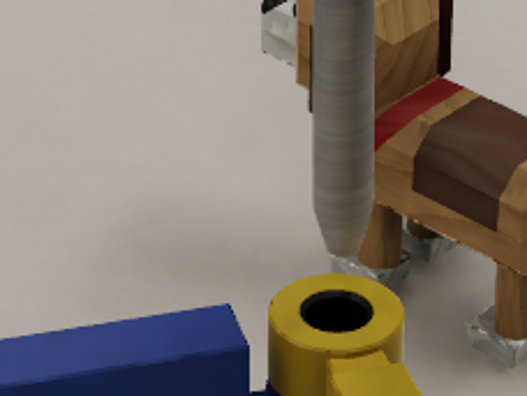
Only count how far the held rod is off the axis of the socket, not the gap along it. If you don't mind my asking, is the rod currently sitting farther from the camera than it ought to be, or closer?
closer
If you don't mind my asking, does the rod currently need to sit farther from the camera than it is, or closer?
farther
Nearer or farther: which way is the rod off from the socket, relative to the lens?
Nearer
